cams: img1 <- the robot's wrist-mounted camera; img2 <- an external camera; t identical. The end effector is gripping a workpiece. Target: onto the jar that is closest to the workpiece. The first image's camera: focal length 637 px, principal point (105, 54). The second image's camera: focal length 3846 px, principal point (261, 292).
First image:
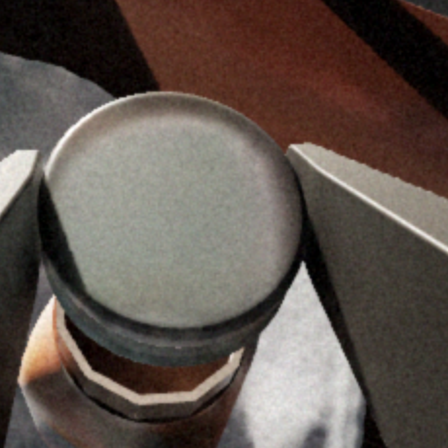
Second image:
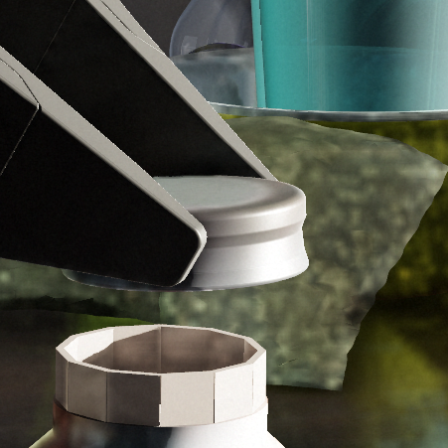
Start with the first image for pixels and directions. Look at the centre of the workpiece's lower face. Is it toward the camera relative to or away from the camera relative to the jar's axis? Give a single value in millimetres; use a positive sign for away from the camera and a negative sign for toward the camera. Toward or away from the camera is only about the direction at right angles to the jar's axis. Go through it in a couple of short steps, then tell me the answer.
The first image: leading end at (165, 233), jar at (153, 296)
The second image: leading end at (185, 268), jar at (161, 349)
Let g be the gap along the axis, d the offset away from the first image's camera, and s the offset to the right in the first image
s ≈ -0.1 mm
In the first image it looks 10.1 mm out along the axis: 0.4 g + 0.92 d = 10.1
In the second image it looks 13.8 mm out along the axis: 0.97 g - 0.13 d - 0.2 s = 13.8
Solving: g = 14.8 mm, d = 4.5 mm
So: +4.5
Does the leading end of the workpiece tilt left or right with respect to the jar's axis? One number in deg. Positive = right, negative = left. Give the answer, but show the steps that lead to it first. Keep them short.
Leading end at (165, 233)
10 mm back along its center line: (170, 205)
If it were straight, that would be at (171, 202)
The difference has a component of 0.7 px left
At about 6.44 px/mm, that's 0.7 / 6.44 = 0.1 mm
Its top leans asin(0.1 / 10) = 1° that way, so its leading end points right
So: +1
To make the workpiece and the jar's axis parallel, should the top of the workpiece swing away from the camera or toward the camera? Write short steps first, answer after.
Leading end at (165, 233)
10 mm back along its center line: (170, 205)
If it were straight, that would be at (171, 202)
The difference has a component of 3.0 px toward the camera
At about 5.56 px/mm, that's 3.0 / 5.56 = 0.5 mm
Its top leans asin(0.5 / 10) = 3° that way, so its leading end points away from the camera
So: away
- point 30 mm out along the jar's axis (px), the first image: (170, 211)
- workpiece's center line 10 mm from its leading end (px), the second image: (183, 211)
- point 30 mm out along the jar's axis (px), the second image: (163, 178)
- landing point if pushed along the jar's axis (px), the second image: (183, 353)
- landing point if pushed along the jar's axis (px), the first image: (157, 272)
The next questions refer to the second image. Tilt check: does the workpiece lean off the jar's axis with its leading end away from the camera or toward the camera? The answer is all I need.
toward
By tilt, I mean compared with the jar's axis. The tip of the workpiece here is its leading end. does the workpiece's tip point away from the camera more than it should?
no
